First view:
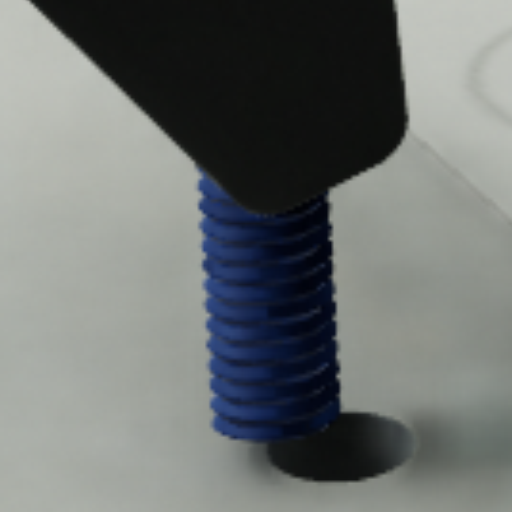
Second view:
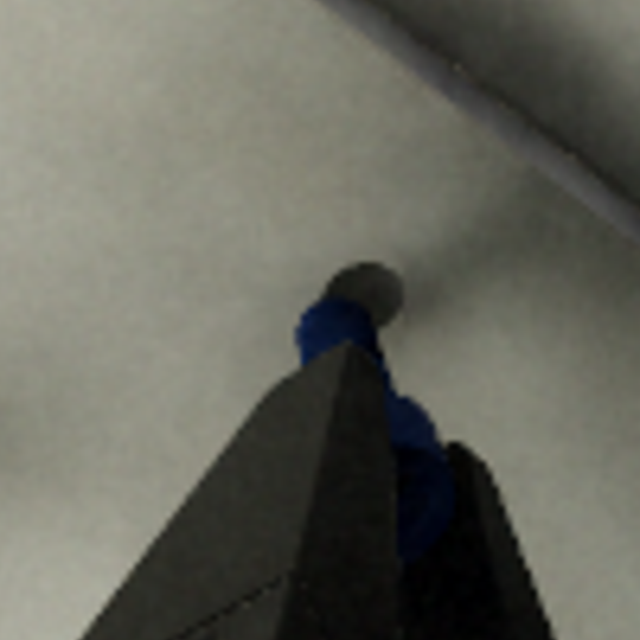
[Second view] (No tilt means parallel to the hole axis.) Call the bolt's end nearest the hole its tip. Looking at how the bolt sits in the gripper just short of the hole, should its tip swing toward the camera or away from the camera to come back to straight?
Its tip should swing 6° toward the camera.
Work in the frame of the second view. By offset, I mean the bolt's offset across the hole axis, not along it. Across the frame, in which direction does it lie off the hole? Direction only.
left
